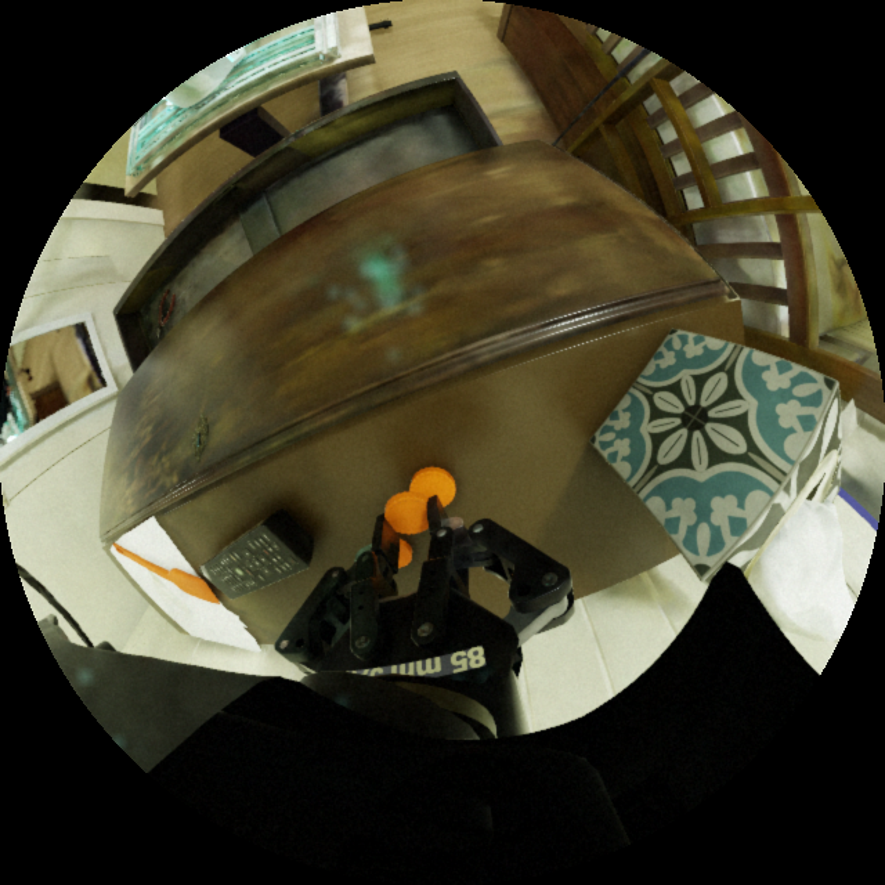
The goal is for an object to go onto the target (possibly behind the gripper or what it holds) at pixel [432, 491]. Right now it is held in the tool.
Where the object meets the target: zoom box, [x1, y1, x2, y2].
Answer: [340, 440, 480, 580]
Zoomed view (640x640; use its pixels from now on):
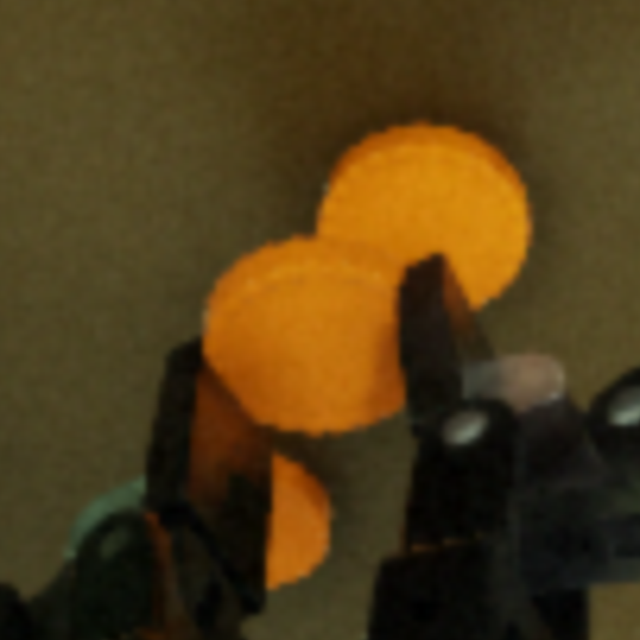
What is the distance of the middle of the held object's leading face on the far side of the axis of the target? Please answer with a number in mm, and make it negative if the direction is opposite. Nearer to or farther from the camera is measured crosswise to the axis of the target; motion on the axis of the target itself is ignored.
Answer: 2
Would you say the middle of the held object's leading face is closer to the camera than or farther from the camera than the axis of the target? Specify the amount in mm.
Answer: Farther, 2 mm
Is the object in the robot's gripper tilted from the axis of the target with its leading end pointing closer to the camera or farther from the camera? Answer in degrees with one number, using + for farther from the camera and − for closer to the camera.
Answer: -4
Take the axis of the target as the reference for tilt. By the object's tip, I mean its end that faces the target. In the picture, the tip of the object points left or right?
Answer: left
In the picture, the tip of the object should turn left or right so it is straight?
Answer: right
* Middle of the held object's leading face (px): [318, 323]
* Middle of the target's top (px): [423, 236]
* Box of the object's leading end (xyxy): [205, 234, 432, 402]
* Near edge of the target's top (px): [435, 146]
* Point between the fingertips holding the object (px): [335, 352]
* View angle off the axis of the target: 34°
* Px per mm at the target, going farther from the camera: 5.4
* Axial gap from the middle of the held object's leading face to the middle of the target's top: 21 mm
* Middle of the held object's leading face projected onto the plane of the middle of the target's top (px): [332, 238]
